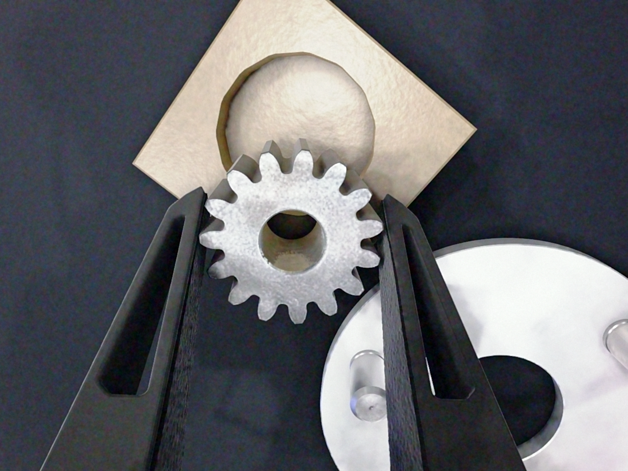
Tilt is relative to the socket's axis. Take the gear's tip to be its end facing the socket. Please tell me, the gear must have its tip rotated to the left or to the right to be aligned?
To the right.

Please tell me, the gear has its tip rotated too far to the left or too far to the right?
Too far to the left.

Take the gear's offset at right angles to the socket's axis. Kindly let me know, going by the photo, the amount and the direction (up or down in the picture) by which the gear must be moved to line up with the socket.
Up, 20.8 mm

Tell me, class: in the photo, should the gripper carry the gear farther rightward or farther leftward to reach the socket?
It should carry it farther rightward.
